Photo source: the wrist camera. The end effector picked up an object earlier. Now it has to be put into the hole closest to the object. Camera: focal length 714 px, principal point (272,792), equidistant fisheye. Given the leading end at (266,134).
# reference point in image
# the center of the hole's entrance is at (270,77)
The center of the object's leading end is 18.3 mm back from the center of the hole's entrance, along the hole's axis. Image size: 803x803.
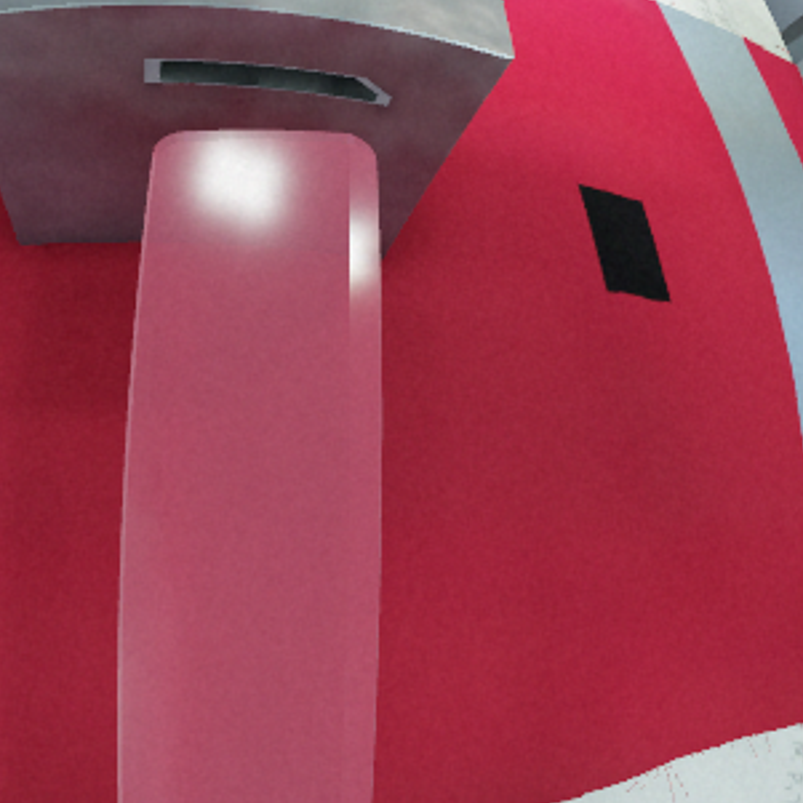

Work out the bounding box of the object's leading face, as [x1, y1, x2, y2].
[162, 129, 364, 144]

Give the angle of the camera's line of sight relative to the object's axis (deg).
47 degrees

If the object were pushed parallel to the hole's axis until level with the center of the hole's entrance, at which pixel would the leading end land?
(269,65)

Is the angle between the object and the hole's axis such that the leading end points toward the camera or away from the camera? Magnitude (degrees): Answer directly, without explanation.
Away, 1 degree

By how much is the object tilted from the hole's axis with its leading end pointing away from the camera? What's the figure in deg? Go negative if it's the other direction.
+1

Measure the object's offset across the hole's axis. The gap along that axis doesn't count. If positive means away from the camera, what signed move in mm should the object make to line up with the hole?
+3 mm

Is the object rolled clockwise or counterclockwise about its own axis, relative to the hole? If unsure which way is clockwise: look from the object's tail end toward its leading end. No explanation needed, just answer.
Counterclockwise

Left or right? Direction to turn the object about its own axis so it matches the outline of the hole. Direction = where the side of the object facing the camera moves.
Right

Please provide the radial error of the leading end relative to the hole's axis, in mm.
3 mm
